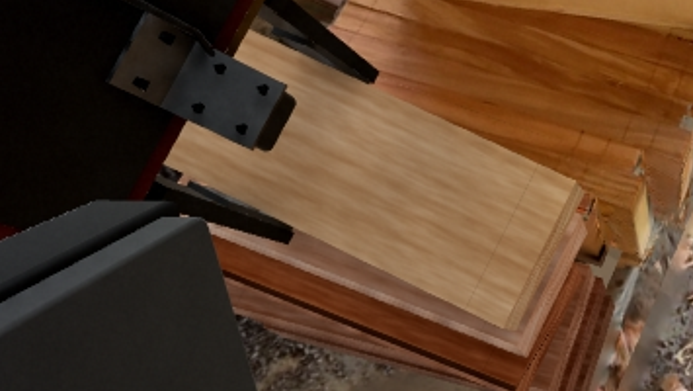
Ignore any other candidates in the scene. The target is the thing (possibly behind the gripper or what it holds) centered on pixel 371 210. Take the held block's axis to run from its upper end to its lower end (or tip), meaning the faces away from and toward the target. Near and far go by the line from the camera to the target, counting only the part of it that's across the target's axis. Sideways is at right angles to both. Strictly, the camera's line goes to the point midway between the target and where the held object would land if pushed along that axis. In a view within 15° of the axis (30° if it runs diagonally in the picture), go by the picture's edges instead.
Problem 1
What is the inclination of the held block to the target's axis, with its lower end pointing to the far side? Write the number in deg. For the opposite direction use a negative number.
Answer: 8
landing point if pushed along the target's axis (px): (383,190)
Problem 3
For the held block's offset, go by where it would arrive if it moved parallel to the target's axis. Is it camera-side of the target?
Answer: No.
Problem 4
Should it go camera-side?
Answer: Yes.
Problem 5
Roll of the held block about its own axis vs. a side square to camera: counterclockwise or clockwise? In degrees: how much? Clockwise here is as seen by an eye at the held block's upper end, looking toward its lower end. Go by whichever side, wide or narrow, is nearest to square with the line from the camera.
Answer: counterclockwise, 3°
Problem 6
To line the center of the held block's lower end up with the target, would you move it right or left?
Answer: left
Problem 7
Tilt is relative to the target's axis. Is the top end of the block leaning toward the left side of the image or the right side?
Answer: Left side
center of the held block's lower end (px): (371,175)
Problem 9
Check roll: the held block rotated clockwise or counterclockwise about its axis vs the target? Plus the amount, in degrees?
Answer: clockwise, 4°
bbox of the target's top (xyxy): [159, 89, 582, 347]
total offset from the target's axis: 12.1 mm
